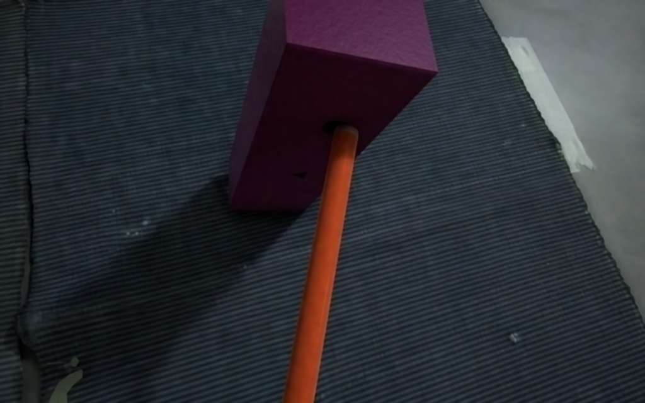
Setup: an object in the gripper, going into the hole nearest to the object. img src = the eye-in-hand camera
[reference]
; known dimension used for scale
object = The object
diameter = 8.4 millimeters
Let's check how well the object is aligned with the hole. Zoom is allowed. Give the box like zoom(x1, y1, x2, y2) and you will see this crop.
zoom(310, 90, 420, 200)
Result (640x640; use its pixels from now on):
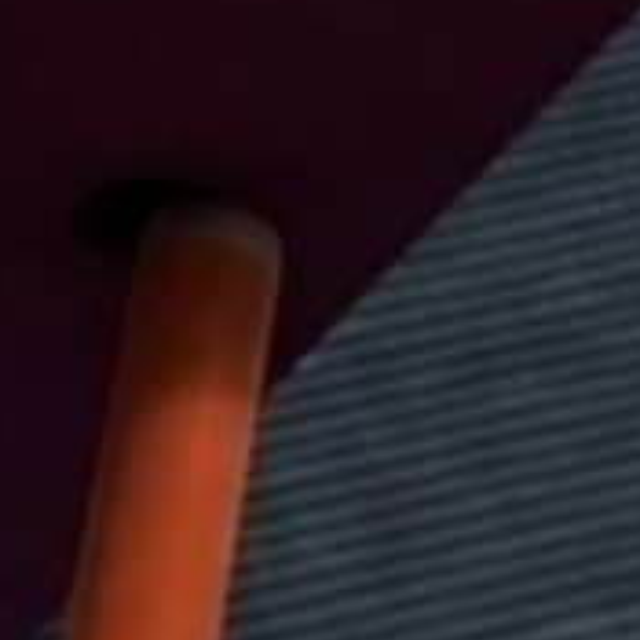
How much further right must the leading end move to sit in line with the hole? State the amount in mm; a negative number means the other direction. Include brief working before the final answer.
Leading end at (213, 238), hole at (147, 217)
Gap along the axis ≈ 2.7 mm
Pushed straight in, it lands at (208, 198)
Its miss has a component of 63.6 px right
Scale that way ≈ 16.57 px/mm
Offset = 63.6 / 16.57 = 3.8 mm
So: -3.8
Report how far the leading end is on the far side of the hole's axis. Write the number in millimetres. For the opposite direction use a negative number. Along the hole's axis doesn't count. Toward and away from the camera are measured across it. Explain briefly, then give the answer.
Leading end at (213, 238), hole at (147, 217)
Gap along the axis ≈ 2.7 mm
Pushed straight in, it lands at (208, 198)
Its miss has a component of 11.4 px to the near side
Scale that way ≈ 8.48 px/mm
Offset = 11.4 / 8.48 = 1.3 mm
So: -1.3
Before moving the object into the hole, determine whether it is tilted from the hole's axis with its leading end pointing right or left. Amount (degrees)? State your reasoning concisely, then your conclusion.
Leading end at (213, 238)
10 mm back along its center line: (186, 387)
If it were straight, that would be at (231, 389)
The difference has a component of 44.0 px left
At about 17.24 px/mm, that's 44.0 / 17.24 = 2.6 mm
Its back end leans asin(2.6 / 10) = 15° that way, so its leading end points right
So: 15° right
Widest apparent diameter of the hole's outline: 156 px
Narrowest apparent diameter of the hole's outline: 80 px
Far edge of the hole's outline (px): (152, 256)
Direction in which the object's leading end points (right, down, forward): [0.18, -0.93, 0.33]
